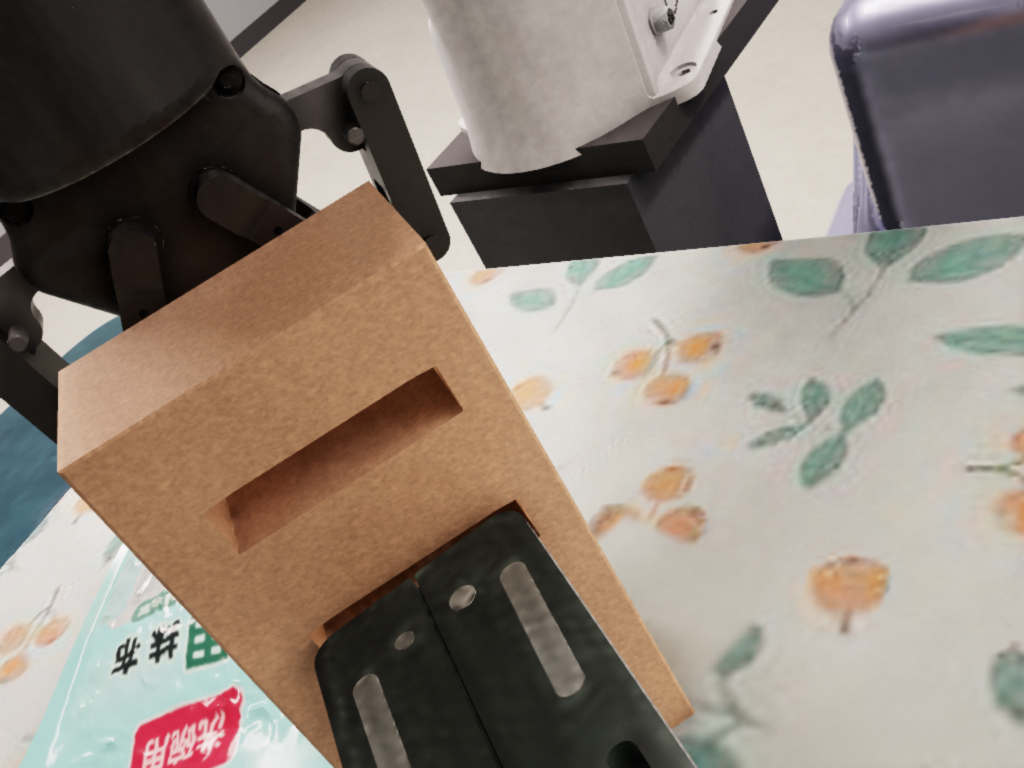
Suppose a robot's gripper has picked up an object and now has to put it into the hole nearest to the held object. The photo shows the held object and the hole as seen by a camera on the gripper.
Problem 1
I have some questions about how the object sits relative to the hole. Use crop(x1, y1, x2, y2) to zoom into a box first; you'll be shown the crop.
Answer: crop(270, 378, 660, 768)
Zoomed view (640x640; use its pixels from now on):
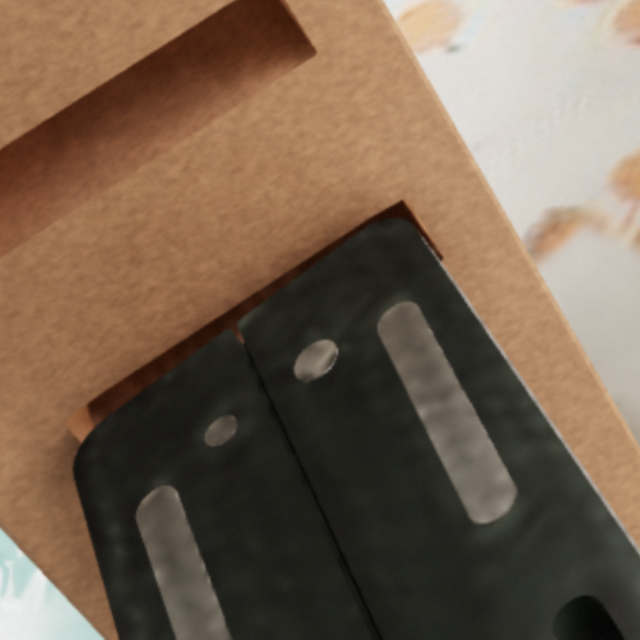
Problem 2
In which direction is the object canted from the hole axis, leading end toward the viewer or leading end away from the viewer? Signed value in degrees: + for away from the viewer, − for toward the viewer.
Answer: +2
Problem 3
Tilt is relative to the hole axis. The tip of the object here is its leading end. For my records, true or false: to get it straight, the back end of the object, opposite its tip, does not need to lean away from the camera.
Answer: False
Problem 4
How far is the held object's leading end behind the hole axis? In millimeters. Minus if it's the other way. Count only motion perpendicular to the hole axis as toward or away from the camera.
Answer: -2.4
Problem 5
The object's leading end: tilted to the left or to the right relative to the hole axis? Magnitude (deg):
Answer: 0°
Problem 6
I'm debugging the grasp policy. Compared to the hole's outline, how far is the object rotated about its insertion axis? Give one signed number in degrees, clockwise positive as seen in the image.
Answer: -4°
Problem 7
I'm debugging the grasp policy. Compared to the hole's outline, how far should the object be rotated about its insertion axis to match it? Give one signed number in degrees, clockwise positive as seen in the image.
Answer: 4°
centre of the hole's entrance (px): (257, 337)
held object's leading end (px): (256, 352)
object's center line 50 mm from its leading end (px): (360, 573)
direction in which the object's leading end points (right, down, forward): [-0.33, -0.39, 0.86]
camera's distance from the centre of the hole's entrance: 27.7 cm
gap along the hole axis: 6.0 mm
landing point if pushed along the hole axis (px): (245, 329)
